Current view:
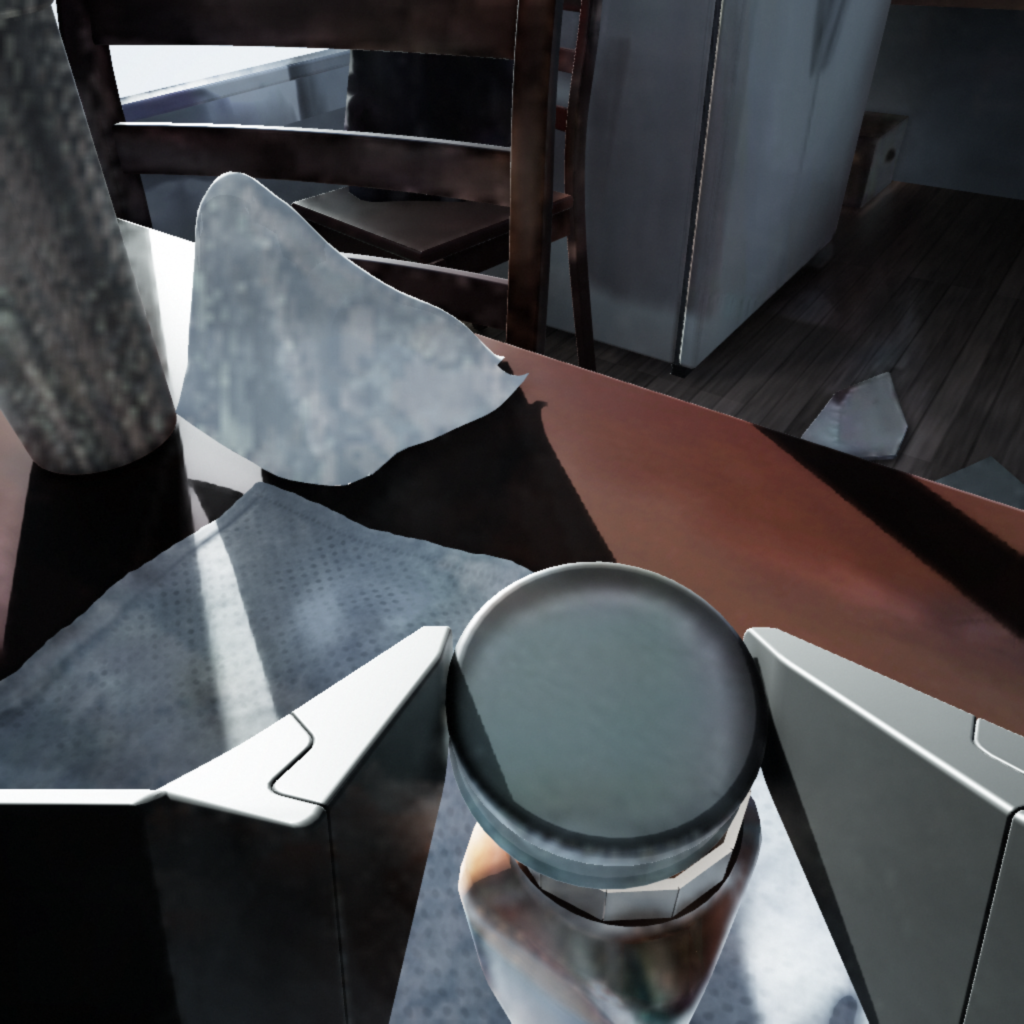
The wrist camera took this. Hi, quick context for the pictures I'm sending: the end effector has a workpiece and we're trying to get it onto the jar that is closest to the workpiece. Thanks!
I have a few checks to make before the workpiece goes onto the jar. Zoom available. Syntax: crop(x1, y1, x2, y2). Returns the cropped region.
crop(410, 530, 880, 1000)
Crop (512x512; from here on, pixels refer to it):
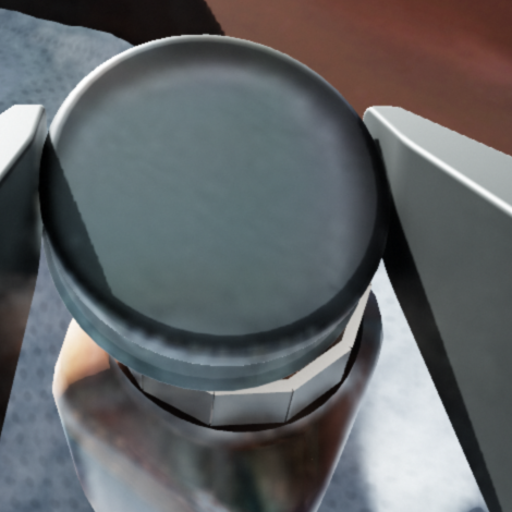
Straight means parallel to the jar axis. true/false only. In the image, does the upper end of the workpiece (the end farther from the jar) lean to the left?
false
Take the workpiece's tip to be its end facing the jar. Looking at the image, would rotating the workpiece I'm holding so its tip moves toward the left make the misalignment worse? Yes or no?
Yes
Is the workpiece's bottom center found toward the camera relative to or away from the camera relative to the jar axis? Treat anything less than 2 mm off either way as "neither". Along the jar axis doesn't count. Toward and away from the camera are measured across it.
neither
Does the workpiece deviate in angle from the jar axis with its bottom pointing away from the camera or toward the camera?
away
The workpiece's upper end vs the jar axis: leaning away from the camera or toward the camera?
toward
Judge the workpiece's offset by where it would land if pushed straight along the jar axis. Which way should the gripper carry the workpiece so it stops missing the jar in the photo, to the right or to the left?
It should carry it to the right.
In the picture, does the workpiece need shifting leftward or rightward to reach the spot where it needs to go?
It needs shifting rightward.
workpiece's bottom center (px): (203, 217)
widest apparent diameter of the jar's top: 275 px
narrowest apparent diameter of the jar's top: 239 px
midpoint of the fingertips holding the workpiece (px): (187, 144)
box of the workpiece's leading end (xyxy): [41, 82, 368, 392]
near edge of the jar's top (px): (221, 395)
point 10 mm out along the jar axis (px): (236, 215)
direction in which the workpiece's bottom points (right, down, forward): [0.00, 0.66, 0.75]
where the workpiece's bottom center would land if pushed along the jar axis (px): (201, 245)
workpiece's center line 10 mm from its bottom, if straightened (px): (207, 170)
